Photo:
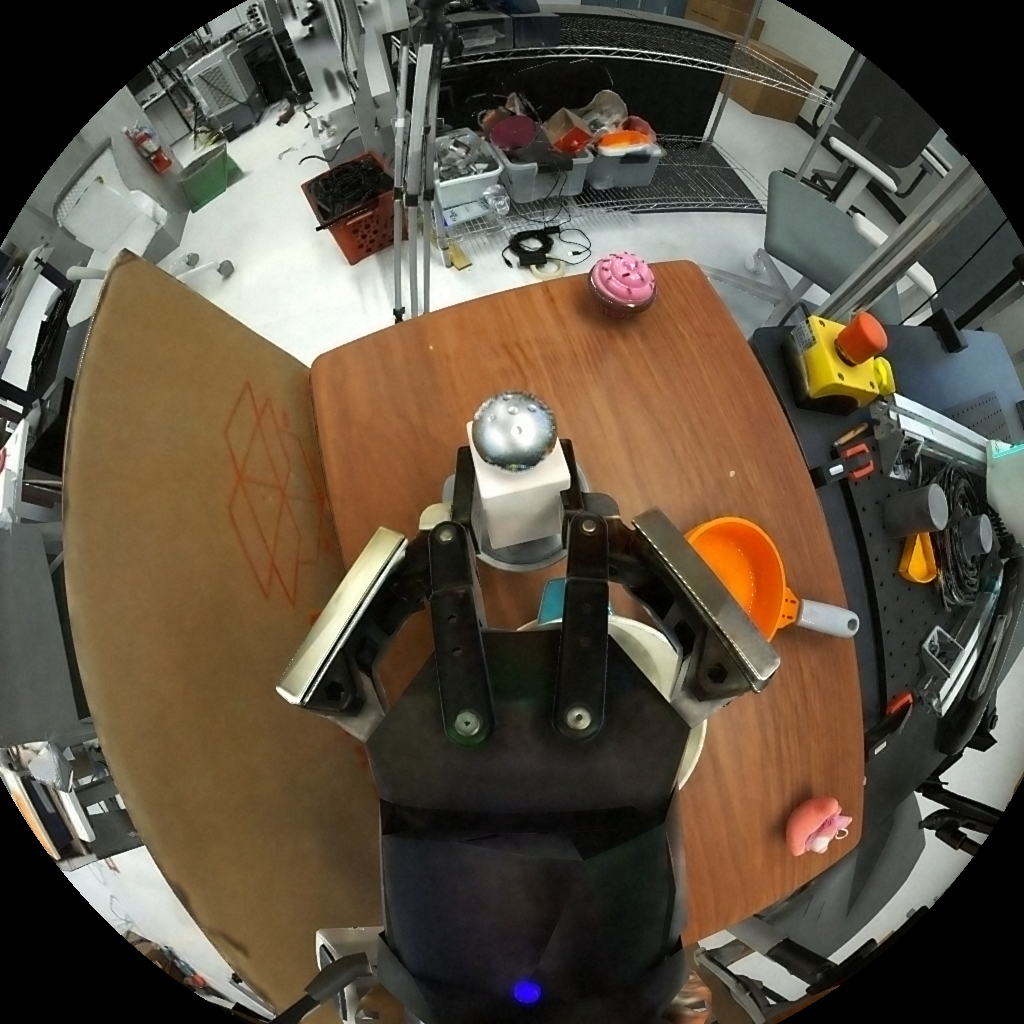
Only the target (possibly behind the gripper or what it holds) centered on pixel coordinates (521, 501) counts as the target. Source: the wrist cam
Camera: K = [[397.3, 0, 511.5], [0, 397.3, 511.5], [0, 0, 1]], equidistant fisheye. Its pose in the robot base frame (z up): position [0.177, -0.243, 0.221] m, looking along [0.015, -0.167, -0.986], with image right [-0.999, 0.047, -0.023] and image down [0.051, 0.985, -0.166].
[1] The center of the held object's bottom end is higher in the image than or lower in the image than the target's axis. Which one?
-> lower
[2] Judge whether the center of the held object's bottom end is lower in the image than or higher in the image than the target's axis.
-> lower
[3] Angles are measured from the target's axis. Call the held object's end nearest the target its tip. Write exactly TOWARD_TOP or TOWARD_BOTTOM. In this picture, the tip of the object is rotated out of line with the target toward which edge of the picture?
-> TOWARD_BOTTOM
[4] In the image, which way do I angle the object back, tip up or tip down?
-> Tip up
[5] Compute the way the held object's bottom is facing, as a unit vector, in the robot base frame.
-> [-0.03, 0.15, -0.99]
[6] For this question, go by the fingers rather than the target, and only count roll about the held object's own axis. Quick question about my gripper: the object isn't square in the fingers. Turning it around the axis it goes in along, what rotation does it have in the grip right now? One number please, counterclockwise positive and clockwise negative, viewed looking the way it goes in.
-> 10°
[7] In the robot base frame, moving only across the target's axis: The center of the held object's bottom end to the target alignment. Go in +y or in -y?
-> -y
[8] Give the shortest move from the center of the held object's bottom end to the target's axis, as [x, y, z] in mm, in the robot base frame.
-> [-0.1, -2.7, 0.0]
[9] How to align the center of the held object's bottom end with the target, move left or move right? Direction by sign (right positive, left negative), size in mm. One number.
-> -0.1
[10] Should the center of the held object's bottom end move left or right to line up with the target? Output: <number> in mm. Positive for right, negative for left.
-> -0.1
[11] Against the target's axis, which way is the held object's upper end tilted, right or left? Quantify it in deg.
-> 2° left
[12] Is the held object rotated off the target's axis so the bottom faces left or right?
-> right
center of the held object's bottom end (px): [521, 505]
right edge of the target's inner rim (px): [584, 501]
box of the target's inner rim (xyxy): [459, 442, 584, 563]
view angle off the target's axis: 11°
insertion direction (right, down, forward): [0.02, 0.17, 0.99]
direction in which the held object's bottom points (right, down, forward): [0.06, 0.31, 0.95]
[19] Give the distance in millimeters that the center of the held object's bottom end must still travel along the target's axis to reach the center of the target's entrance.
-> Can't tell exactly from nearly end-on: roughly 0 to 7 mm. A look from the side would settle it.
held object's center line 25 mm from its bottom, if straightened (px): [521, 493]
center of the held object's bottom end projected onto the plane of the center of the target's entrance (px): [521, 506]
